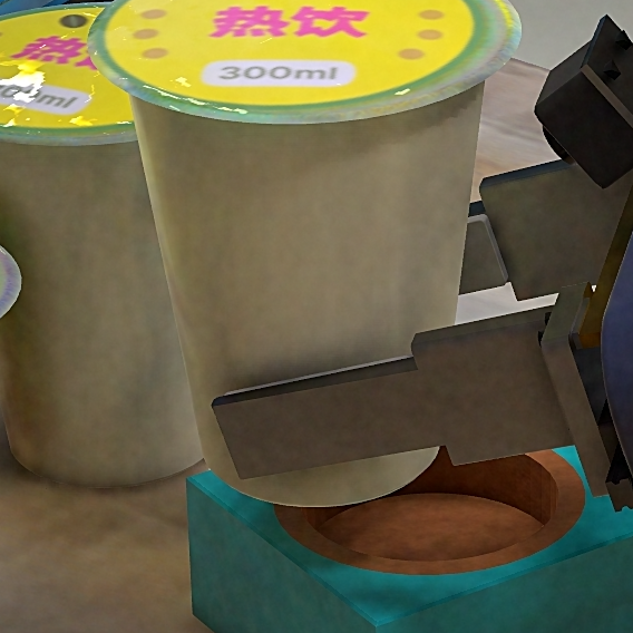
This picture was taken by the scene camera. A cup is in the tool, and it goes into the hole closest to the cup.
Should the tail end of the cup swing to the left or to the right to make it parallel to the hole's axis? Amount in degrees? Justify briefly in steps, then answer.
Lower end at (321,450)
50 mm back along its center line: (313,255)
If it were straight, that would be at (315,253)
The difference has a component of 1.5 px to the left
At about 4.48 px/mm, that's 1.5 / 4.48 = 0.3 mm
Its tail end leans asin(0.3 / 50) = 0° that way
Answer: 0 degrees
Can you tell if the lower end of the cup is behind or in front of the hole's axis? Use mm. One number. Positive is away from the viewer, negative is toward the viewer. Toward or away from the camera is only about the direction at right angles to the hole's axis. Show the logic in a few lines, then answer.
Lower end at (321,450), hole at (429,496)
Gap along the axis ≈ 17.5 mm
Pushed straight in, it lands at (323,517)
Its miss has a component of 17.9 px toward the viewer
Scale that way ≈ 2.11 px/mm
Offset = 17.9 / 2.11 = 8.5 mm
Answer: -8.5
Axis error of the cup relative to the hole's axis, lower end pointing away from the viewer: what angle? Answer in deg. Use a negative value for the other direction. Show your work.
If it were straight, the cup would be seen about 62° from end-on
It's seen about 60° from end-on
Its tail end leans 62 - 60 = 2° toward the viewer, so its lower end points away from the viewer
Answer: 2
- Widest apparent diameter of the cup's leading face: 233 px
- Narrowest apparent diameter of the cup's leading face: 115 px
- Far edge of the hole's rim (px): (426,435)
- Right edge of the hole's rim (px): (558,492)
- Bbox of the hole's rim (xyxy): [300, 435, 558, 561]
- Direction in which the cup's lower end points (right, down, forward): [0.01, 0.89, 0.46]
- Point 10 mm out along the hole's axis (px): (428,458)
